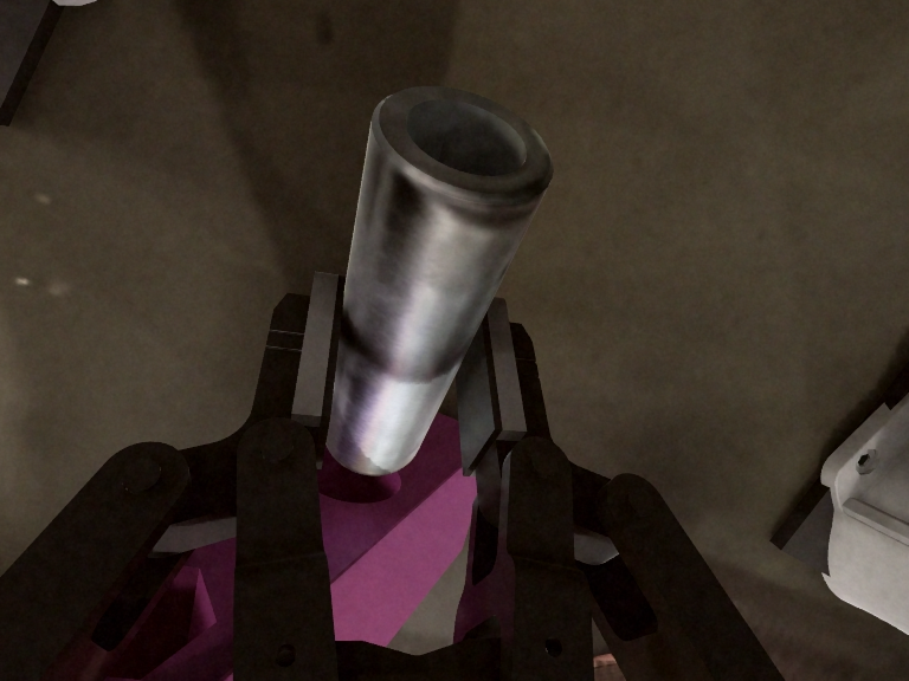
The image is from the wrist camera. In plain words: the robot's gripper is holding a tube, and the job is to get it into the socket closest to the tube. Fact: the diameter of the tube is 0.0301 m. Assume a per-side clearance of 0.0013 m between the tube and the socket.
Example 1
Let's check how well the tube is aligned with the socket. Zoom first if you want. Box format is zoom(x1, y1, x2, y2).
zoom(120, 70, 680, 630)
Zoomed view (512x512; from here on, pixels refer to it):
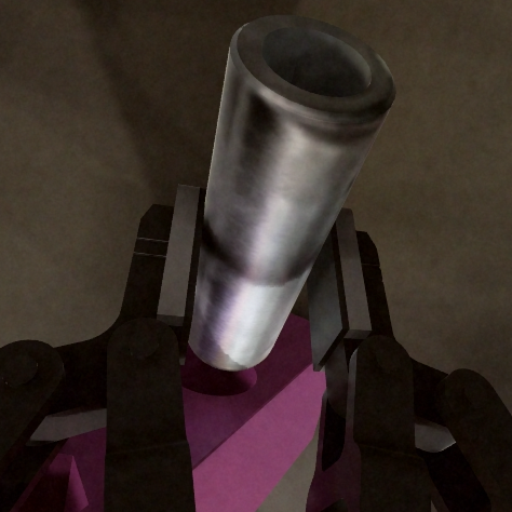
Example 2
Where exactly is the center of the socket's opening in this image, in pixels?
[211, 369]
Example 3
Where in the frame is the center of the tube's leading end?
[231, 329]
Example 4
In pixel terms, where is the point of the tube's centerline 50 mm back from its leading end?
[260, 239]
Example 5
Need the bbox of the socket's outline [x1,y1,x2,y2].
[164, 346, 256, 395]
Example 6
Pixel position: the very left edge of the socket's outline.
[165, 360]
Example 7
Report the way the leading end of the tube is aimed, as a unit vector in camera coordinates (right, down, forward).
[-0.26, 0.59, 0.76]
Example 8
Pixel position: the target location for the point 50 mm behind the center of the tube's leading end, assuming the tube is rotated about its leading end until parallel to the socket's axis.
[265, 184]
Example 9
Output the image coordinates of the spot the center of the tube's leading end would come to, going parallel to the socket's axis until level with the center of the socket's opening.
[219, 380]
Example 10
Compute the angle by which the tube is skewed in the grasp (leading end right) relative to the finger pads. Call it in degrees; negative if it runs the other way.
0
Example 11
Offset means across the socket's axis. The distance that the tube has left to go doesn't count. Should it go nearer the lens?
No
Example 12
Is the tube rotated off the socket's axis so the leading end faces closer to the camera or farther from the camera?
Farther
